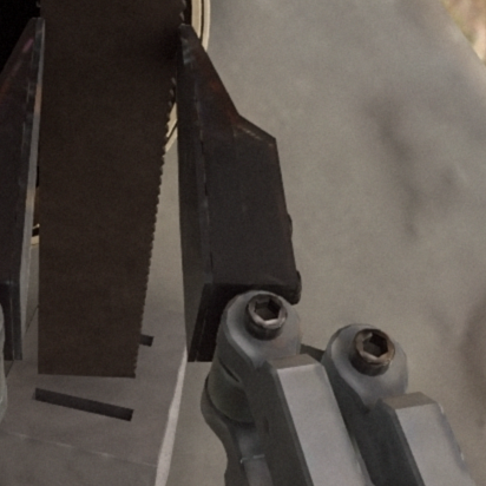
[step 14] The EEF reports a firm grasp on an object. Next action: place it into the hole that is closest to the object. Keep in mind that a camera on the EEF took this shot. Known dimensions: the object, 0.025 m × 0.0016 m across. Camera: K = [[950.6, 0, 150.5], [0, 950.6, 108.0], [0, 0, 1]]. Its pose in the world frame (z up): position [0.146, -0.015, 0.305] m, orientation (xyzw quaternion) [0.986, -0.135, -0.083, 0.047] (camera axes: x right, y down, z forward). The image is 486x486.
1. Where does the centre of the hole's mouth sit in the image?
x=82, y=404

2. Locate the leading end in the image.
x=86, y=373

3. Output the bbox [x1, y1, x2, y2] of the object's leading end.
[37, 368, 135, 378]

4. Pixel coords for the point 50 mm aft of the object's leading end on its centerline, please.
x=95, y=251

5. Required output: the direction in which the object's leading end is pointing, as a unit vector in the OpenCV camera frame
[-0.09, 0.73, 0.68]

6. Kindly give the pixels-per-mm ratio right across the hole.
3.7

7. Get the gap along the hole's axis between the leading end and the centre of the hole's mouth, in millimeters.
15.6 mm

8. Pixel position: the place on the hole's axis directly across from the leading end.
x=85, y=363

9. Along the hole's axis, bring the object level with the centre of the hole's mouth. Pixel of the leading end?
x=83, y=414

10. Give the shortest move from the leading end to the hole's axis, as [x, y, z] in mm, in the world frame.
[-0.5, 1.7, -2.8]

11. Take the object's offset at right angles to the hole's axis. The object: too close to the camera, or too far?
Too close

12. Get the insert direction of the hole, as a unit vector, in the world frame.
[-0.39, -0.82, -0.41]

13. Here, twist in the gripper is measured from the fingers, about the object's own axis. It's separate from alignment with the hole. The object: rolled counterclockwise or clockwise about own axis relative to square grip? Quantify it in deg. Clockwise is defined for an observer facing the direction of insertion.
Clockwise, 1 degree

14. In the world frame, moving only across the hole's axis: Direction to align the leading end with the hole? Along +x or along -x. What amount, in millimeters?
-x, 0.5 mm

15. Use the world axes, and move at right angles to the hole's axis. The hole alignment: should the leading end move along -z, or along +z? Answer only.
-z

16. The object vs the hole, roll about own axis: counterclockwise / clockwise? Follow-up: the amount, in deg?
Counterclockwise, 13 degrees

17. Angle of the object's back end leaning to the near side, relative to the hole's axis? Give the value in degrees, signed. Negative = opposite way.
10

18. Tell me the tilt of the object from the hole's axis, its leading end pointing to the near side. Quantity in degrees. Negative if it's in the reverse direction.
-10

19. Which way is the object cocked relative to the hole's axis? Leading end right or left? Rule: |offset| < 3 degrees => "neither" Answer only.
neither
